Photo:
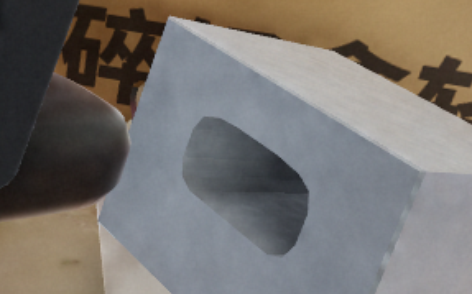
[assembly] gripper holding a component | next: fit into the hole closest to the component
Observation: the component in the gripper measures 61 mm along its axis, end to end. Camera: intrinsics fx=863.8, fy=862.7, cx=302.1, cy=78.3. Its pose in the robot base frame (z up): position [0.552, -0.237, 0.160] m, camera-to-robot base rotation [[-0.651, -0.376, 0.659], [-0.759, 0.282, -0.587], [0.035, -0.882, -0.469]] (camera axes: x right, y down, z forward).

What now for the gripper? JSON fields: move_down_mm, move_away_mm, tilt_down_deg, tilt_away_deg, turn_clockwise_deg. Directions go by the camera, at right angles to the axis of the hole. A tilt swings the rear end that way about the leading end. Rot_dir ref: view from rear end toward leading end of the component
{"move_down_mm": 7.0, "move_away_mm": 0.3, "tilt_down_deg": -7, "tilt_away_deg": 8, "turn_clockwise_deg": 0}
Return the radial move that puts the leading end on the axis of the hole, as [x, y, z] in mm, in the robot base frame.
[-2.5, 2.7, -5.9]
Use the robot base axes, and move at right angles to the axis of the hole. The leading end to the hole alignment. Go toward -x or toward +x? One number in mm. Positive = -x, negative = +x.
+2.5
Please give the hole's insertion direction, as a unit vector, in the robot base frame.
[0.00, -0.91, -0.42]
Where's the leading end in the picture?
(94, 126)
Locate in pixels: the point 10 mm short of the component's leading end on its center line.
(36, 129)
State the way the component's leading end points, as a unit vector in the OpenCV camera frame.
[0.57, 0.00, 0.82]
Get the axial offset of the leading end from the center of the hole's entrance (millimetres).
29.6
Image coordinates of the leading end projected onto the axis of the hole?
(88, 175)
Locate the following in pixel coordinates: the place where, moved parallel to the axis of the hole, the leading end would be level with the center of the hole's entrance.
(245, 139)
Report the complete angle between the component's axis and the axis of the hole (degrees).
10.3
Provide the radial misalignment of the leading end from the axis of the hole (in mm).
7.0
